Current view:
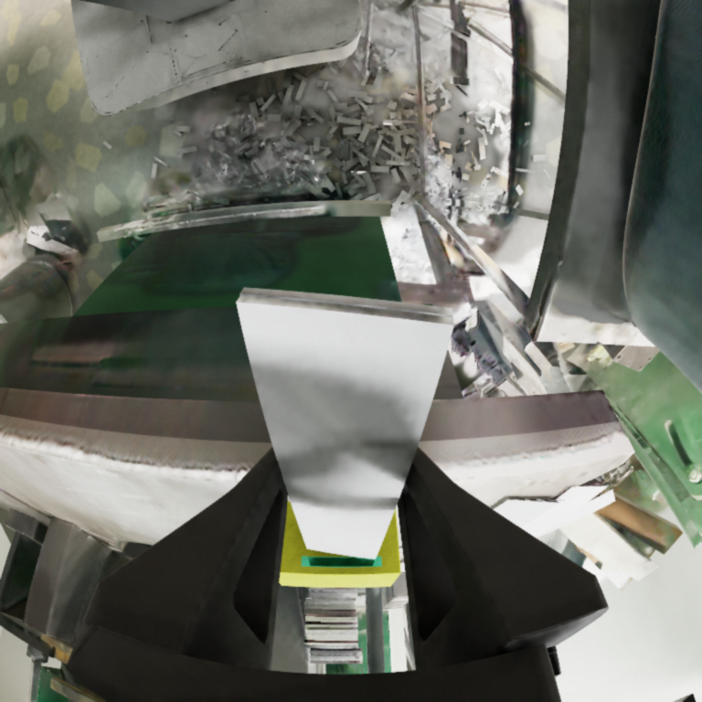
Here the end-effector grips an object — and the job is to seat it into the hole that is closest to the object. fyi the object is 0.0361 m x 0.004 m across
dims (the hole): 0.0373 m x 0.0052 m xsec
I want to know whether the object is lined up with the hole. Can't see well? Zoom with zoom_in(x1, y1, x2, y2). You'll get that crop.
zoom_in(240, 390, 430, 580)
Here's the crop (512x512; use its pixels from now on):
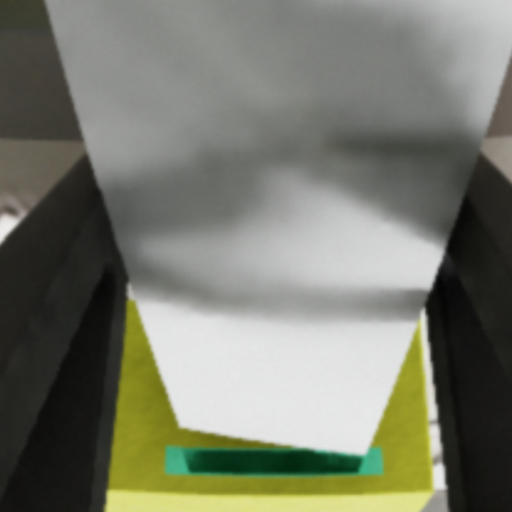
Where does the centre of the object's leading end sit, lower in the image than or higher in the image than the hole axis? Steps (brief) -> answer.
Leading end at (273, 433), hole at (273, 462)
Gap along the axis ≈ 9.2 mm
Pushed straight in, it lands at (273, 444)
Its miss has a component of 17.7 px toward the top of the picture
Scale that way ≈ 4.56 px/mm
Offset = 17.7 / 4.56 = 3.9 mm
Answer: Higher
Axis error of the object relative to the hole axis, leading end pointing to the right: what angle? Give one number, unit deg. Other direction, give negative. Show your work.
Leading end at (273, 433)
50 mm back along its center line: (273, 353)
If it were straight, that would be at (272, 346)
The difference has a component of 1.2 px to the right
At about 6.86 px/mm, that's 1.2 / 6.86 = 0.2 mm
Its back end leans asin(0.2 / 50) = 0° that way
Answer: 0
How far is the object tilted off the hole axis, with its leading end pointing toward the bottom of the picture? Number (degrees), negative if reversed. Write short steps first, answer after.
Leading end at (273, 433)
50 mm back along its center line: (273, 353)
If it were straight, that would be at (272, 346)
The difference has a component of 7.7 px toward the bottom of the picture
At about 6.14 px/mm, that's 7.7 / 6.14 = 1.3 mm
Its back end leans asin(1.3 / 50) = 1° that way, so its leading end points toward the top of the picture
Answer: -1
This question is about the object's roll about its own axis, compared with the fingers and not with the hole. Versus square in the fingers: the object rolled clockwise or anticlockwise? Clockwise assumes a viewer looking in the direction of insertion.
Clockwise
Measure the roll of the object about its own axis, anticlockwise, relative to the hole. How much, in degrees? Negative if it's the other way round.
-9
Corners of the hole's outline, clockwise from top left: (180, 448), (367, 449), (368, 473), (179, 472)
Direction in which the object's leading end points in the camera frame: [-0.02, 0.73, 0.68]
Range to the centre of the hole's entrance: 19.8 cm
